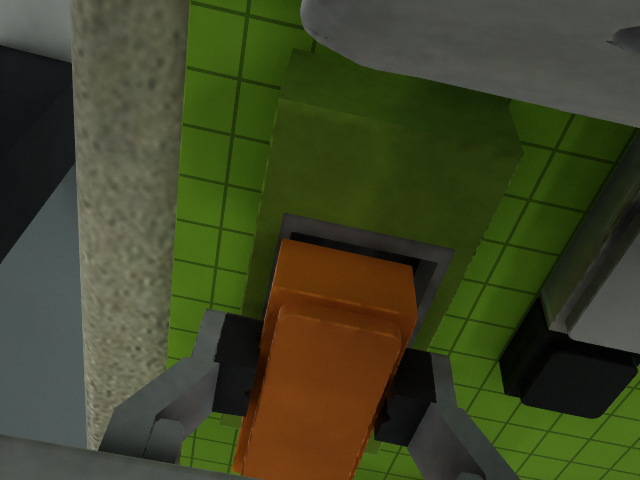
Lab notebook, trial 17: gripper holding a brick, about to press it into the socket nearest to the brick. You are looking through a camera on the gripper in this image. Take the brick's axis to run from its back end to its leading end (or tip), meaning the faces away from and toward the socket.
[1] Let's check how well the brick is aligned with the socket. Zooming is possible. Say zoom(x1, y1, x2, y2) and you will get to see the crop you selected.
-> zoom(150, 90, 540, 480)
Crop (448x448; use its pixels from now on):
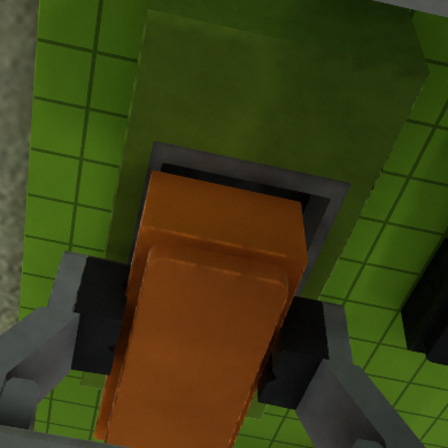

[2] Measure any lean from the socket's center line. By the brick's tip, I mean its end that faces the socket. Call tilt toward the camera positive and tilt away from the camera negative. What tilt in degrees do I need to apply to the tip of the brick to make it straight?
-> +6°

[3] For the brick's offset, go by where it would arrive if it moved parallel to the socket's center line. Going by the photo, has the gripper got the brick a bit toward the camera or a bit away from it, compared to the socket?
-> A bit toward the camera, 2.3 mm.

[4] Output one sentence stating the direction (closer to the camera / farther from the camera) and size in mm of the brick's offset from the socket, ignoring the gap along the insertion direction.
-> The brick is 2.3 mm closer to the camera.

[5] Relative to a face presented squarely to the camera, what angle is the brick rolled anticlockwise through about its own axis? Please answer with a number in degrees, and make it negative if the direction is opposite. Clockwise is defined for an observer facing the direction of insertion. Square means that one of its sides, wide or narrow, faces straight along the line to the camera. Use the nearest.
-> -9

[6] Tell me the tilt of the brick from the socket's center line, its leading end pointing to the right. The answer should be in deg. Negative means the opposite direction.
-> -1
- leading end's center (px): (194, 296)
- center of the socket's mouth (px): (211, 286)
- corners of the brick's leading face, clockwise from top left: (152, 169), (301, 201), (228, 398), (106, 374)
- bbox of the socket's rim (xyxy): [118, 162, 331, 381]
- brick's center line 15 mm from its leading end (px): (190, 345)
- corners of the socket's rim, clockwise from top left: (162, 162), (331, 198), (249, 381), (118, 356)
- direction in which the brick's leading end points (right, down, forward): [0.06, -0.54, 0.84]
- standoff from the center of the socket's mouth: 0.56 cm
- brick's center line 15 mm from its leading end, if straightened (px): (188, 350)
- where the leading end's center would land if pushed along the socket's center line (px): (196, 278)
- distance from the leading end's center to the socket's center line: 0.45 cm
